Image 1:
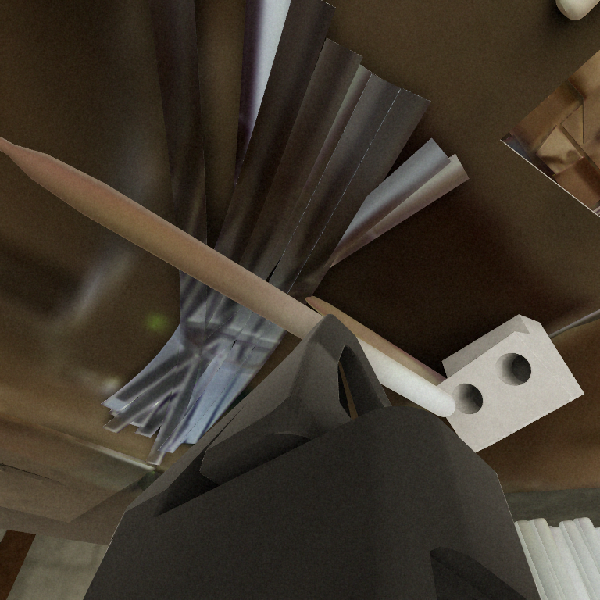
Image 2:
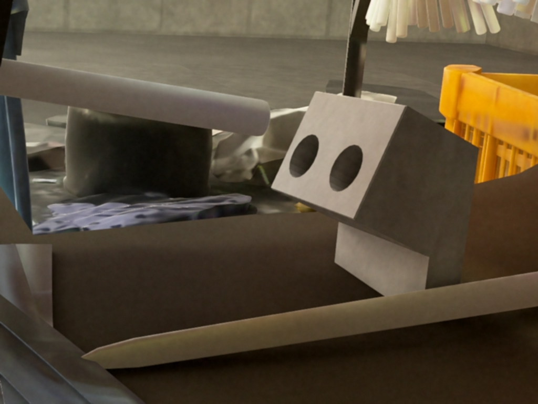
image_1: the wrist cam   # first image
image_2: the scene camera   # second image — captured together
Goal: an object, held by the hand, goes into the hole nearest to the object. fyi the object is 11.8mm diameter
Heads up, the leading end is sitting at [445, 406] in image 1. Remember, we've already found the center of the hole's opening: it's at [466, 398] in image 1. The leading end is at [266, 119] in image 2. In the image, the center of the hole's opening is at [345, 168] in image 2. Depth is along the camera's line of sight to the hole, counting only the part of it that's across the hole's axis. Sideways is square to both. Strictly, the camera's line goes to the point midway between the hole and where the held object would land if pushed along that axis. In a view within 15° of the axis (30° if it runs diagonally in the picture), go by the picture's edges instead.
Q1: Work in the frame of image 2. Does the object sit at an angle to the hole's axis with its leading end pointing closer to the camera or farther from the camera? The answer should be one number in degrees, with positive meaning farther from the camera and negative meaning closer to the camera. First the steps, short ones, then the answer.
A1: If it were straight, the object would be seen about 64° from end-on
It's seen about 73° from end-on
Its tail end leans 73 - 64 = 9° farther from the camera, so its leading end points closer to the camera
=> -9

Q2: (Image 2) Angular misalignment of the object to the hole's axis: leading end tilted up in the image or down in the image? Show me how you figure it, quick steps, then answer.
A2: Leading end at [266, 119]
50 mm back along its center line: [111, 94]
If it were straight, that would be at [131, 47]
The difference has a component of 51.4 px down in the image
At about 3.33 px/mm, that's 51.4 / 3.33 = 15.4 mm
Its tail end leans asin(15.4 / 50) = 18° that way, so its leading end points up in the image
=> up
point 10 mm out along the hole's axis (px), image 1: [460, 399]
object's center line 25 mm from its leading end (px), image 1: [421, 391]
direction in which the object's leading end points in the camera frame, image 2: [0.94, 0.13, 0.30]
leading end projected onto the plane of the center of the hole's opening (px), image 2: [346, 162]
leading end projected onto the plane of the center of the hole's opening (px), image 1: [470, 400]
